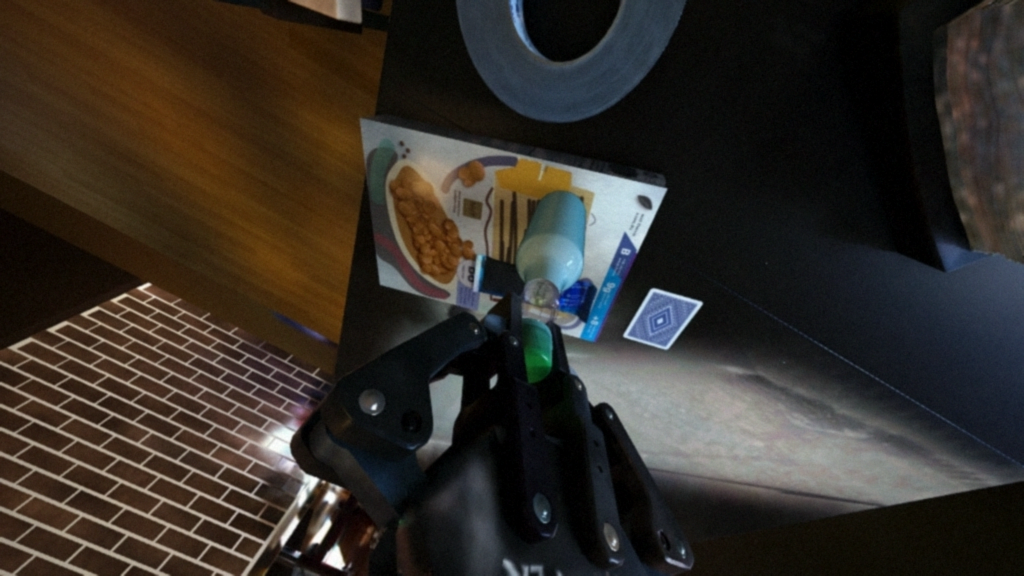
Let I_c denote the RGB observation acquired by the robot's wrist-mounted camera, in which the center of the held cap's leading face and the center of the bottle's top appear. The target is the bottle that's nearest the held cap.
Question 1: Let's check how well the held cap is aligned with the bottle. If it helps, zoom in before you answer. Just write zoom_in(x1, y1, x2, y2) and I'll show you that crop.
zoom_in(480, 270, 580, 370)
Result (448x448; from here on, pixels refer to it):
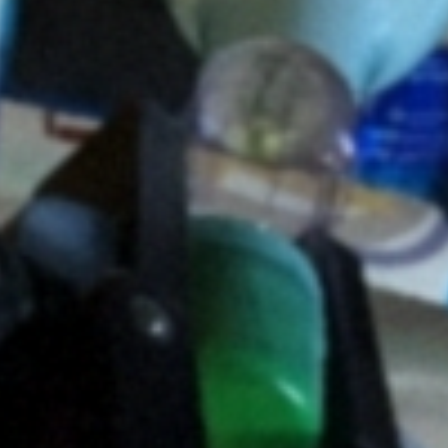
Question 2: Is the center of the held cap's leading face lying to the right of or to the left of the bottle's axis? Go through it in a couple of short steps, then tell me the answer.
Leading end at [208, 296], bottle at [237, 263]
Gap along the axis ≈ 6.2 mm
Pushed straight on, it lands at [218, 259]
Its miss has a component of 19.1 px left
Scale that way ≈ 8.46 px/mm
Offset = 19.1 / 8.46 = 2.3 mm
=> left
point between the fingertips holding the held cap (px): [198, 215]
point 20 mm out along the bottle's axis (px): [205, 391]
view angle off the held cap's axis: 45°
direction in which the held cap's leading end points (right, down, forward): [0.08, -0.59, 0.80]
